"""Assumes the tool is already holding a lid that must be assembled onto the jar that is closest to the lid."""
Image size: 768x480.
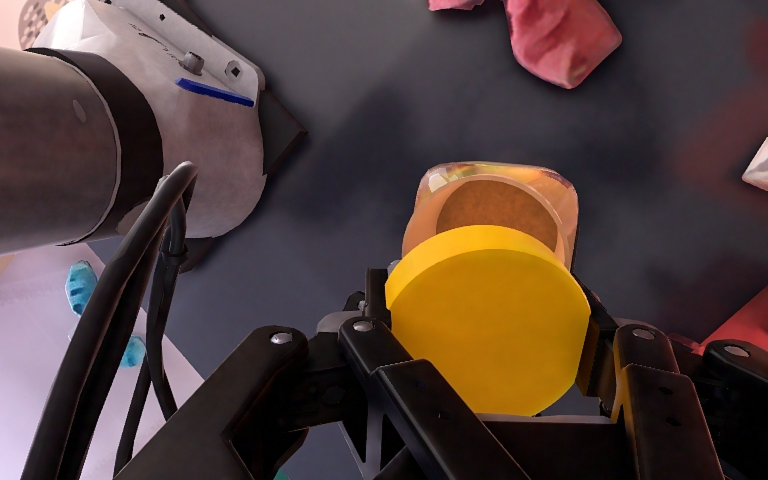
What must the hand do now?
Swing the lid's tail end 17° left and 14° up in the image, pivoting on its leading end. Shift the lid 14.8 mm up in the image. Then guide it straight on.
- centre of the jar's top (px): (481, 258)
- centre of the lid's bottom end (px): (475, 316)
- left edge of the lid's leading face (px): (378, 322)
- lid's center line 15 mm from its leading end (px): (485, 345)
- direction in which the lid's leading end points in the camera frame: [-0.01, -0.39, 0.92]
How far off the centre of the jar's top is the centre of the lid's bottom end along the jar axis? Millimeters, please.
Can't tell exactly from nearly end-on: about 2 to 20 mm. A look from the side would settle it.
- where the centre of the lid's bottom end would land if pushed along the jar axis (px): (481, 302)
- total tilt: 22°
